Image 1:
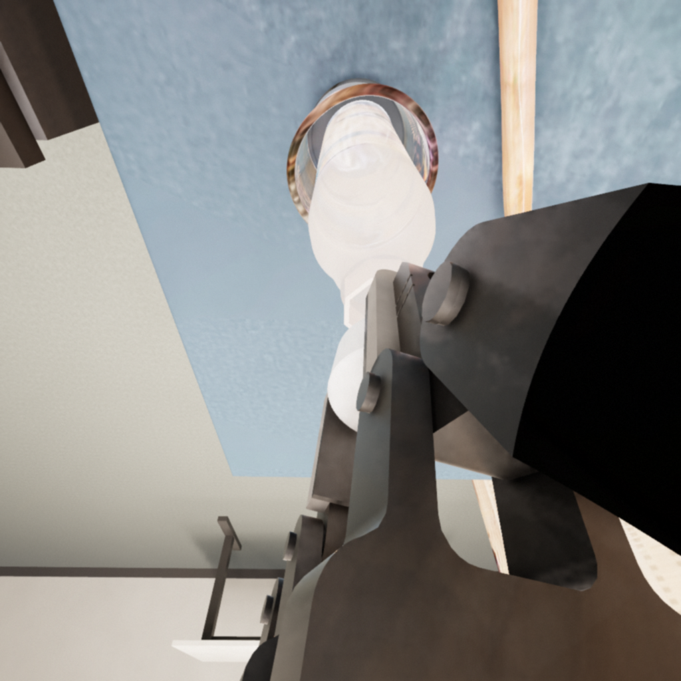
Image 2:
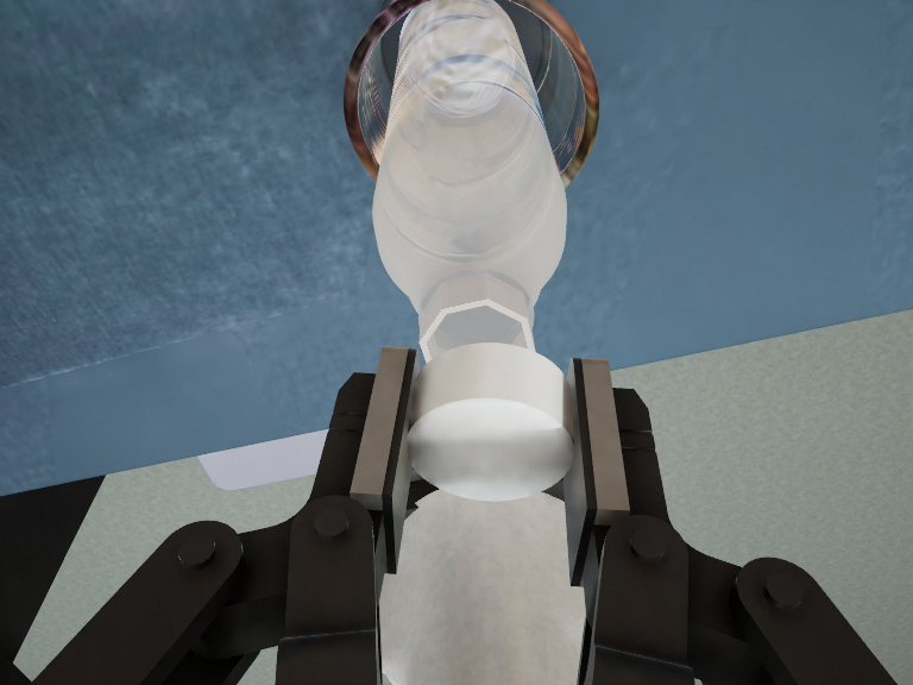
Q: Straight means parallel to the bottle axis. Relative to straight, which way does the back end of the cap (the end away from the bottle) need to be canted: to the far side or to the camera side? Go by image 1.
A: Far side
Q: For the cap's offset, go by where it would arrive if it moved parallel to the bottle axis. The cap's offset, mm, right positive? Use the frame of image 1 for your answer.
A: 0.6 mm
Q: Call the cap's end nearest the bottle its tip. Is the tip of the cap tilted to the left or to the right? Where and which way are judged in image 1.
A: The tip is tilted to the right.
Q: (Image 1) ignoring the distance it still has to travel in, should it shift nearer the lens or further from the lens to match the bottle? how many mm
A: nearer the lens, 2.5 mm
